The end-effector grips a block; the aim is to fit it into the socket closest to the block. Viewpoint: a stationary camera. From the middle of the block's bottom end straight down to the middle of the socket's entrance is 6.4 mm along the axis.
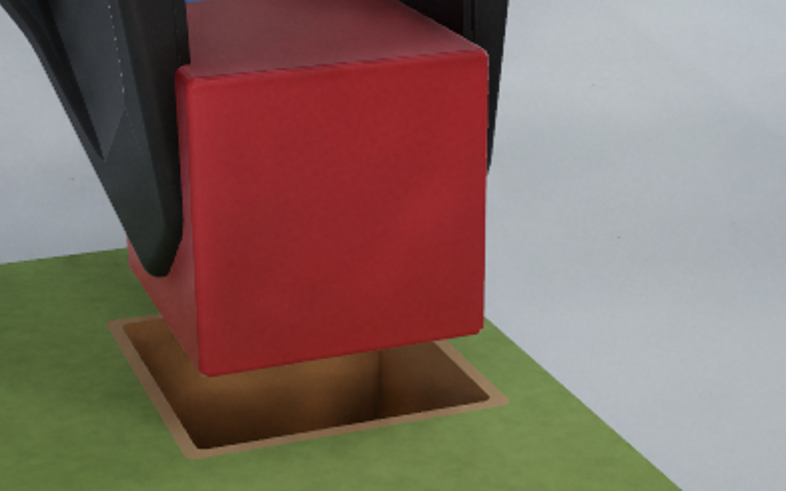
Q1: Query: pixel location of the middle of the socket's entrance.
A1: (297, 360)
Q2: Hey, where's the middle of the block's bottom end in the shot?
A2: (298, 300)
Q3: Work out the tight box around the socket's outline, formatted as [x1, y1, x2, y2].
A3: [120, 287, 493, 450]
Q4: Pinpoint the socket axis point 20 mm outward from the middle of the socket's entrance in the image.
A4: (295, 175)
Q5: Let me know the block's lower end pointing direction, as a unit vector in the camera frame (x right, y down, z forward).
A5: [0.00, 0.94, 0.34]
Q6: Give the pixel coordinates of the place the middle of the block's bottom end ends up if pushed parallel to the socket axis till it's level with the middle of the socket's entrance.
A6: (299, 357)
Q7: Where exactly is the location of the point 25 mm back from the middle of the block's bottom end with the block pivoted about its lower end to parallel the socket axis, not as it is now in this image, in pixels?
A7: (295, 62)
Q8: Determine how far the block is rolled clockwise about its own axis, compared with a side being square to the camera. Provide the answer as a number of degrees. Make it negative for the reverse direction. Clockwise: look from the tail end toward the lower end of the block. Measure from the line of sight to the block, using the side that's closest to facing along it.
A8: -18
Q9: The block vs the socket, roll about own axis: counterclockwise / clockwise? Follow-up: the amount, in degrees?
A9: 0°
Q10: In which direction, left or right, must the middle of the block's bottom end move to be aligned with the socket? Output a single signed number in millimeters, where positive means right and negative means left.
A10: -0.1
